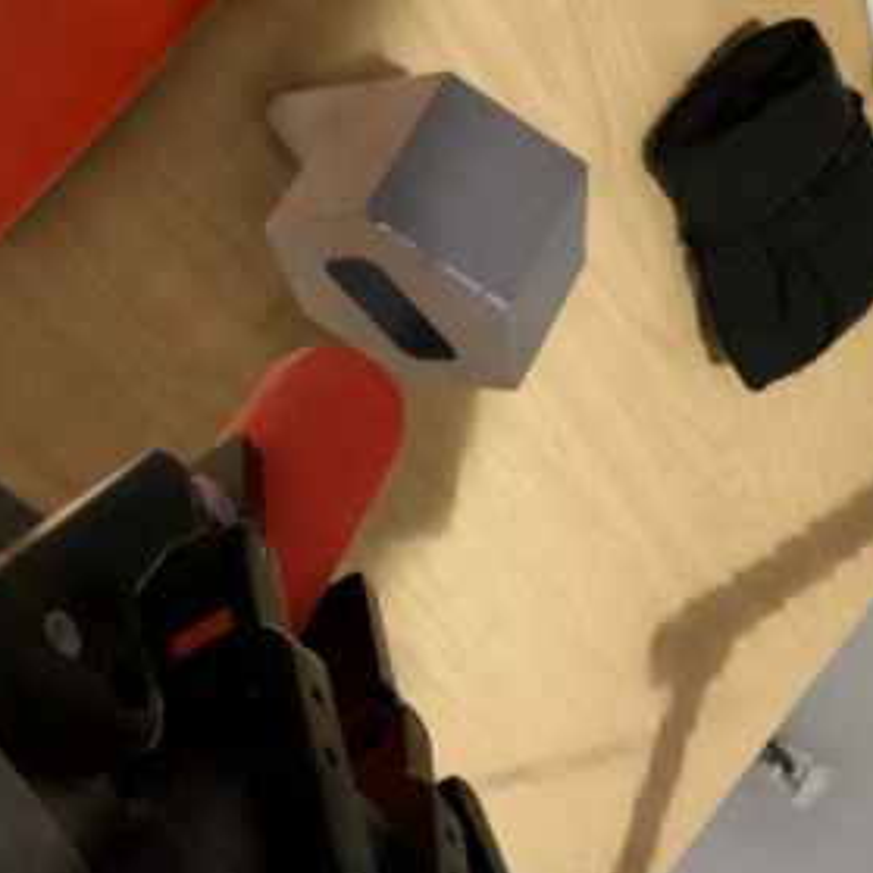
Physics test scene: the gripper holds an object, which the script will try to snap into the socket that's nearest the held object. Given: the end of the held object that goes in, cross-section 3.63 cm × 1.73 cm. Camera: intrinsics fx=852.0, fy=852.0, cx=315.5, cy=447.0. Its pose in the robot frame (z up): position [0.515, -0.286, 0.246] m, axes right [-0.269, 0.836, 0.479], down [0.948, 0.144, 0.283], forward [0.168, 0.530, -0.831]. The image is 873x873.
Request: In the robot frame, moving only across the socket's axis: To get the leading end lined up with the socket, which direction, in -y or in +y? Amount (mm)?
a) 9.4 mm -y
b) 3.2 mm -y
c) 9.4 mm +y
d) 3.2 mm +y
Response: b

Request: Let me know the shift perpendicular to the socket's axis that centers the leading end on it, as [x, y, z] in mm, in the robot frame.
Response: [-2.4, -3.2, 3.2]

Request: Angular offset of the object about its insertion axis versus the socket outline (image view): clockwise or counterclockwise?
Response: counterclockwise

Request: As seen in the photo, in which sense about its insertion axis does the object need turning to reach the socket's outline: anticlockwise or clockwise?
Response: clockwise

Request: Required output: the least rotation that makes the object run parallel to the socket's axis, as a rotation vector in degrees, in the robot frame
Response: [-1, -1, 1]

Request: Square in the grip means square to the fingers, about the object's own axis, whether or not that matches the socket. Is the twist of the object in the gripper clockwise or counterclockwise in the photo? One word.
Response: counterclockwise

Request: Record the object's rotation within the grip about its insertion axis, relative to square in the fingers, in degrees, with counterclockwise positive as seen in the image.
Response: +7°

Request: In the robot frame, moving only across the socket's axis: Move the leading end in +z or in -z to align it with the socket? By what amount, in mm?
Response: +z, 3.2 mm

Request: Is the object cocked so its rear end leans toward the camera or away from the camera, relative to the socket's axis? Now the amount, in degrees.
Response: 0 deg

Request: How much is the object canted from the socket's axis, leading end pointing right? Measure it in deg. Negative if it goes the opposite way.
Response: 2

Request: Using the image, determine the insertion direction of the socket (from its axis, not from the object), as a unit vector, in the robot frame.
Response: [-0.88, 0.43, -0.21]

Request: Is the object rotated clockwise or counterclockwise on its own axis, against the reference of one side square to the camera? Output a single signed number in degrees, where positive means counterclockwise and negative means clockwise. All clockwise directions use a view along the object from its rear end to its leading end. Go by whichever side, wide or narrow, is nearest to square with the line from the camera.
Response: -24

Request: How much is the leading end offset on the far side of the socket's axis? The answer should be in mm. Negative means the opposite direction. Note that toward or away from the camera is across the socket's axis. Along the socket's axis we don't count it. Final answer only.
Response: 5.0

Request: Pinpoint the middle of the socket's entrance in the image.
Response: (391, 312)

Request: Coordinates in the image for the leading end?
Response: (366, 365)

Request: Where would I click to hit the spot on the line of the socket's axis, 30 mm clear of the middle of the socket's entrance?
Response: (330, 413)

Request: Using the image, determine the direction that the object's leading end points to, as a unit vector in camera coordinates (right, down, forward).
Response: [0.52, -0.82, 0.25]

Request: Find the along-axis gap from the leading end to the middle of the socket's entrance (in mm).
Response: 13.3 mm

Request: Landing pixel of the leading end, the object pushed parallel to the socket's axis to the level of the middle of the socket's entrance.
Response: (391, 322)
